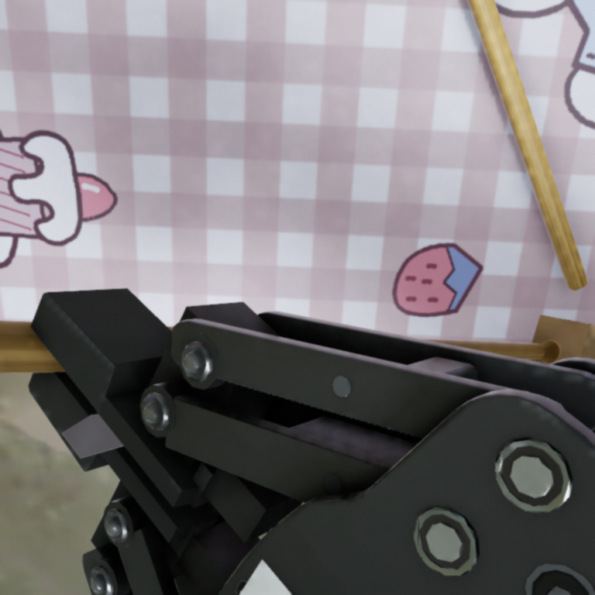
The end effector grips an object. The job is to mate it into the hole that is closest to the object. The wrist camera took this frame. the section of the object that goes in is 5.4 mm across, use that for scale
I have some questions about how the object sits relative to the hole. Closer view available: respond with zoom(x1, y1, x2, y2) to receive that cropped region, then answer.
zoom(480, 280, 580, 380)
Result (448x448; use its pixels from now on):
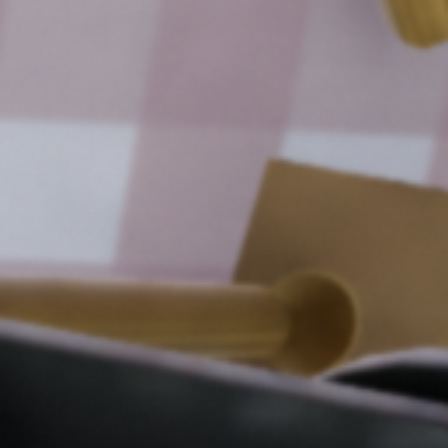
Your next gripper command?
Swing the object's back end 11° up in the image and 8° away from the camera, pivoting on its leading end. Shift the object 0.0010 m up in the image and 0.0015 m toward the camera. Then guide it straight in.
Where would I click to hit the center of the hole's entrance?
(306, 324)
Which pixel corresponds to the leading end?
(263, 320)
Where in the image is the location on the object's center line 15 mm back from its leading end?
(160, 320)
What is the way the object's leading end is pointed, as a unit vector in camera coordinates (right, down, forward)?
[0.72, 0.06, 0.69]
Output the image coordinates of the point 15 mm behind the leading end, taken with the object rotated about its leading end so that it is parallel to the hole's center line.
(151, 270)
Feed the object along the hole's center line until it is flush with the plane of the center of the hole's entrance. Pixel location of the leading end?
(282, 329)
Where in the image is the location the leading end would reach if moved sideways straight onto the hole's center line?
(287, 316)
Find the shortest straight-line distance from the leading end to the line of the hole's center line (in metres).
0.0018
